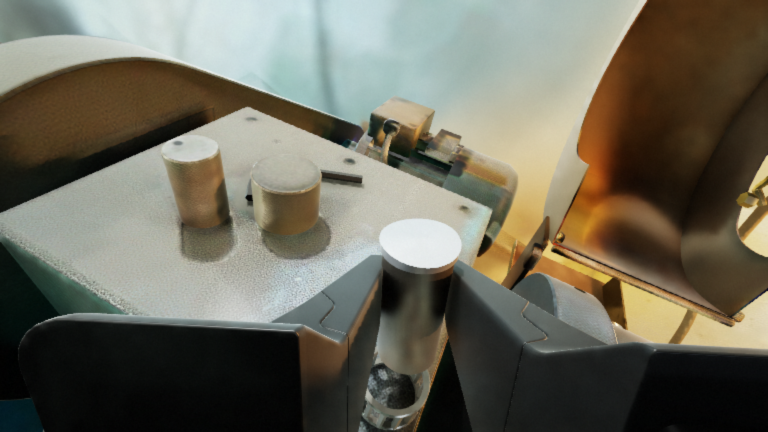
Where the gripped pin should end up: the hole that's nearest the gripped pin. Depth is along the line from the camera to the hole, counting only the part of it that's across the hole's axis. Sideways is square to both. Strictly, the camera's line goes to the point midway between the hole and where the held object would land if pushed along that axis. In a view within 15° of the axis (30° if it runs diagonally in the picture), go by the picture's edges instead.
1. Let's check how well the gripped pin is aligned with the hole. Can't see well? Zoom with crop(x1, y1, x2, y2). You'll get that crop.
crop(330, 192, 570, 432)
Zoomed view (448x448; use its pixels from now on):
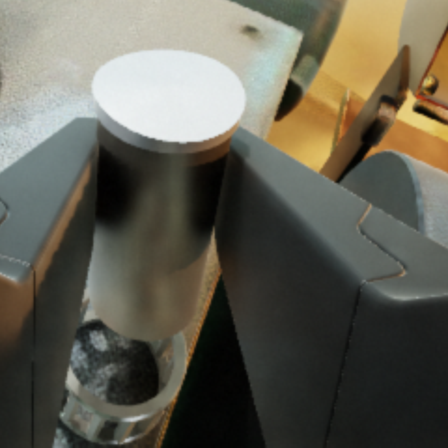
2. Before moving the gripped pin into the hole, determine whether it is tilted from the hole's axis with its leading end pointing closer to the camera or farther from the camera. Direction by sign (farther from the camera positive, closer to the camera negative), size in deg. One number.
-5
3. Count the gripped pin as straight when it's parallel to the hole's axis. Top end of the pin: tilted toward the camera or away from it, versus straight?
Away
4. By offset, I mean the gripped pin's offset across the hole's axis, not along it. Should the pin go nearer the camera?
Yes
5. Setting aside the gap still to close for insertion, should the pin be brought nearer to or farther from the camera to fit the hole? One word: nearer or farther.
nearer
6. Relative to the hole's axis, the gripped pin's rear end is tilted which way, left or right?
Left
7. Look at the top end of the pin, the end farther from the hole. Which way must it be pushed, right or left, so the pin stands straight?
Right
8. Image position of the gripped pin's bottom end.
(143, 291)
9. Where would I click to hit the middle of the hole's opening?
(121, 344)
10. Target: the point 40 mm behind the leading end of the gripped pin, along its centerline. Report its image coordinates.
(164, 119)
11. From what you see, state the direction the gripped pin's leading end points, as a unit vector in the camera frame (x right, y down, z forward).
[-0.04, 0.84, 0.54]
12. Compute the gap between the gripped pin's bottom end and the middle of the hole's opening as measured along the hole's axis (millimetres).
7.5 mm
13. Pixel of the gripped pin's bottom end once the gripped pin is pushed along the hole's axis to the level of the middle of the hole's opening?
(134, 311)
